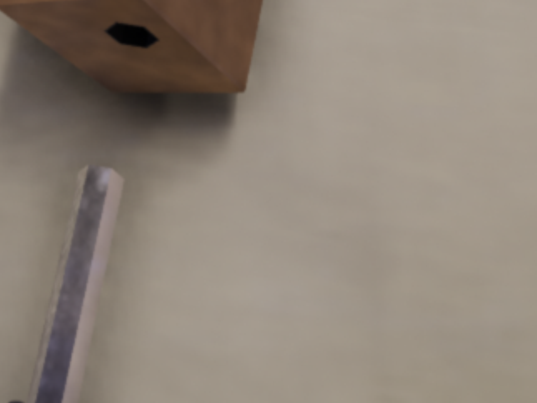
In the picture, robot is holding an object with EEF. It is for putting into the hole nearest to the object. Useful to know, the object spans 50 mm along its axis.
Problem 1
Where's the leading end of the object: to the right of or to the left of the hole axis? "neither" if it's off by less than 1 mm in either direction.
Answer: neither
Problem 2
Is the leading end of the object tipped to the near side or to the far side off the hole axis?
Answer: far side
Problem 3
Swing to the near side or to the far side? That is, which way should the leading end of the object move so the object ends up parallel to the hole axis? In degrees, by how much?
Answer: near side, 8°
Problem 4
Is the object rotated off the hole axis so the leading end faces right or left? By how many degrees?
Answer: left, 1°
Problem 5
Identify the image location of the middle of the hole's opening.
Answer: (131, 35)
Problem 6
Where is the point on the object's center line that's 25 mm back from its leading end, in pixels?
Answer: (56, 385)
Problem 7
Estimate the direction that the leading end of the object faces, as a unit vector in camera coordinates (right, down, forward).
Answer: [0.21, -0.89, 0.40]
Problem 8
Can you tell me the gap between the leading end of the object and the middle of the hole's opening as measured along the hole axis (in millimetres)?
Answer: 18.1 mm
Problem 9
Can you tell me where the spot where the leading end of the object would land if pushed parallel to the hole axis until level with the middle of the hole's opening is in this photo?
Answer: (133, 37)
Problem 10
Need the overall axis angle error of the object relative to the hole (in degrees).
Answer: 8°
